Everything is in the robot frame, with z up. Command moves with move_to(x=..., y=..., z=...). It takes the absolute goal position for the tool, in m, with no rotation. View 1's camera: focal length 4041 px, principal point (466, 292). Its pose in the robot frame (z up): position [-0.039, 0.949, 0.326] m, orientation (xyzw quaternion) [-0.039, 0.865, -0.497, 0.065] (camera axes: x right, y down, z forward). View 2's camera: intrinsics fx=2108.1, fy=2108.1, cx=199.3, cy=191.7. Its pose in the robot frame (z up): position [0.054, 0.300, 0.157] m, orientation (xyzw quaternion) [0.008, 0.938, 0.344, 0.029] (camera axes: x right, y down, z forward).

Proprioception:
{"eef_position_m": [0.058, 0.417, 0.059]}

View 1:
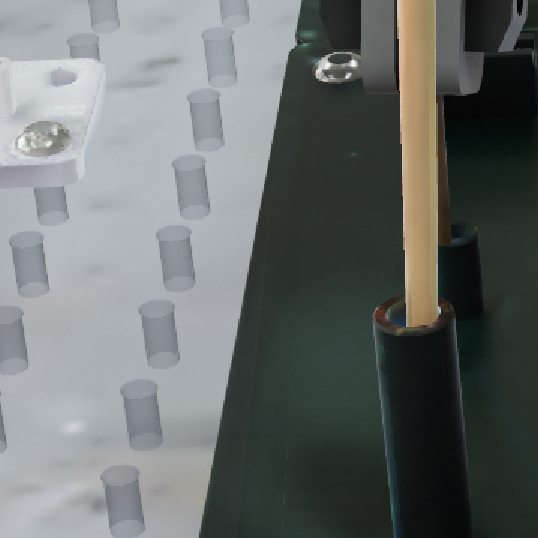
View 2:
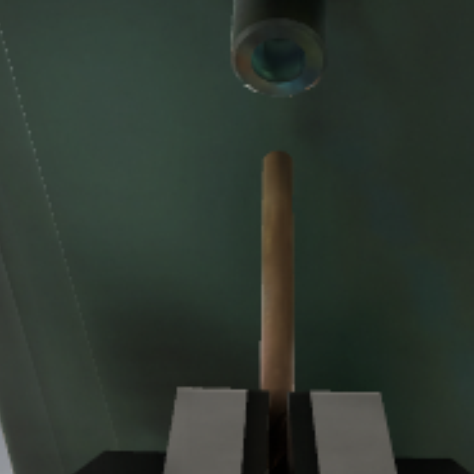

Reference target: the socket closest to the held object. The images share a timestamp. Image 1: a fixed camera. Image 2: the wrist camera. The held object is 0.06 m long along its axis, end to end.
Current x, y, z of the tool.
[0.058, 0.417, 0.059]
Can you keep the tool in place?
move_to(x=0.058, y=0.417, z=0.059)
